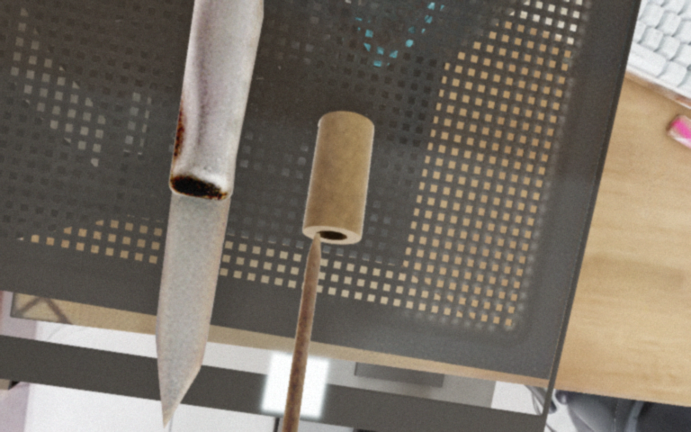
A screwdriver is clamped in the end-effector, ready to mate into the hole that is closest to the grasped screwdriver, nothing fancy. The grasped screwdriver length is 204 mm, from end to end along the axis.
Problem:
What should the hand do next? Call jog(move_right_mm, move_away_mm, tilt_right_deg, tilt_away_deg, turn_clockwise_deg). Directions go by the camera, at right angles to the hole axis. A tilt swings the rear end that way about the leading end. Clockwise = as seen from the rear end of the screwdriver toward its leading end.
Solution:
jog(4.4, 6.6, 0, 7, 0)
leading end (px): [317, 234]
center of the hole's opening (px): [331, 235]
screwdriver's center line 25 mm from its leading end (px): [305, 314]
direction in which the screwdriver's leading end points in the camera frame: [0.11, -0.89, 0.44]
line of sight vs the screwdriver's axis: 66°
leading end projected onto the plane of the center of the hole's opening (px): [318, 227]
